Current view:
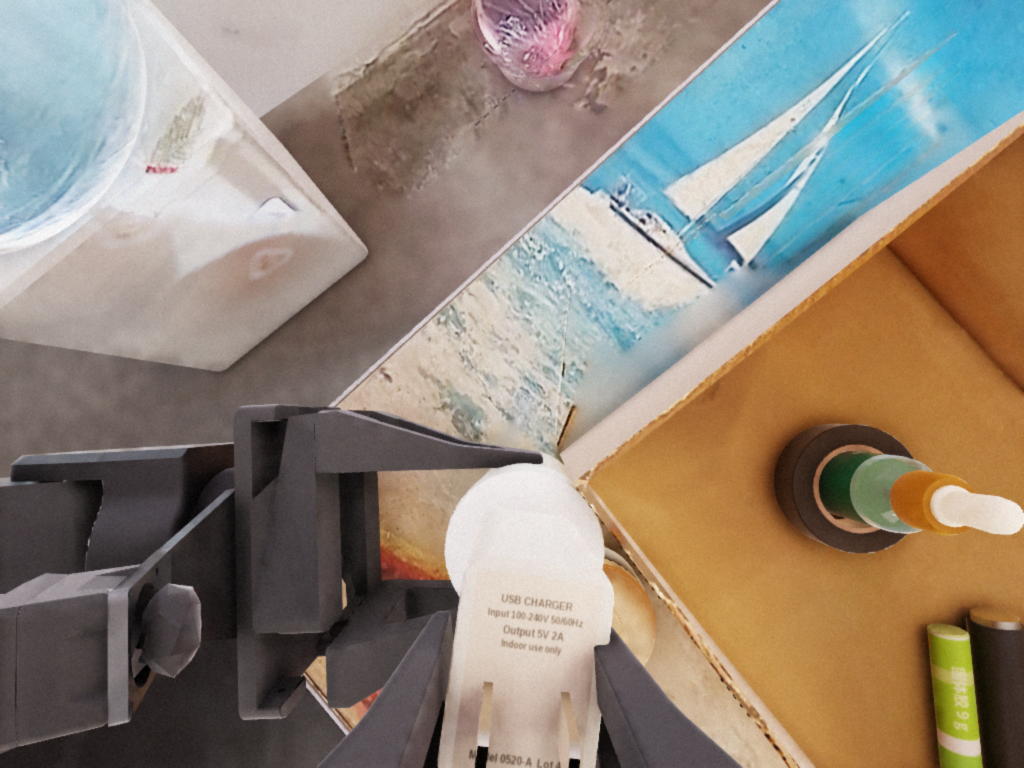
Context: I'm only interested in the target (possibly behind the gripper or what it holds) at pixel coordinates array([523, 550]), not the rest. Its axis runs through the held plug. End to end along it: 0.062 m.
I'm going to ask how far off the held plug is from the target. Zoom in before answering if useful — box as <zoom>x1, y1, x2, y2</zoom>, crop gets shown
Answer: <zoom>440, 378, 830, 768</zoom>
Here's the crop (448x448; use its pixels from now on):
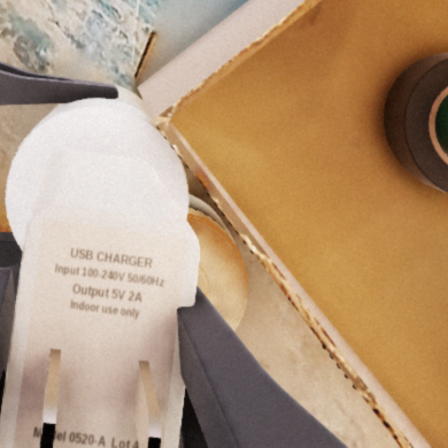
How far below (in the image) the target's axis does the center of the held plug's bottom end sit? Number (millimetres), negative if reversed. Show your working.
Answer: Leading end at x=92, y=239, target at x=96, y=198
Gap along the axis ≈ 27.3 mm
Pushed straight on, it lands at x=95, y=206
Its miss has a component of 8.6 px toward the bottom of the picture
Scale that way ≈ 3.72 px/mm
Offset = 8.6 / 3.72 = 2.3 mm
Final answer: 2.3
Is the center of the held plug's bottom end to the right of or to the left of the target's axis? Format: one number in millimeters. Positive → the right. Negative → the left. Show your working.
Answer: Leading end at x=92, y=239, target at x=96, y=198
Gap along the axis ≈ 27.3 mm
Pushed straight on, it lands at x=95, y=206
Its miss has a component of 1.0 px to the left
Scale that way ≈ 3.64 px/mm
Offset = 1.0 / 3.64 = 0.3 mm
Final answer: -0.3
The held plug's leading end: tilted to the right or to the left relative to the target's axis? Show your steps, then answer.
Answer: Leading end at x=92, y=239
50 mm back along its center line: x=100, y=356
If it were straight, that would be at x=80, y=357
The difference has a component of 20.2 px to the right
At about 7.12 px/mm, that's 20.2 / 7.12 = 2.8 mm
Its back end leans asin(2.8 / 50) = 3° that way, so its leading end points to the left
Final answer: left
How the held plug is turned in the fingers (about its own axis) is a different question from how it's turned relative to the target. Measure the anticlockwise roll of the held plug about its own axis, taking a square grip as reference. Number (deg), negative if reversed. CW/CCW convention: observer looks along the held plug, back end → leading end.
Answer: -9
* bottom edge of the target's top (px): x=96, y=293
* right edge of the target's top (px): x=188, y=199
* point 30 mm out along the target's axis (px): x=92, y=233
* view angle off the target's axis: 14°
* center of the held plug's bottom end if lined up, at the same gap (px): x=93, y=229
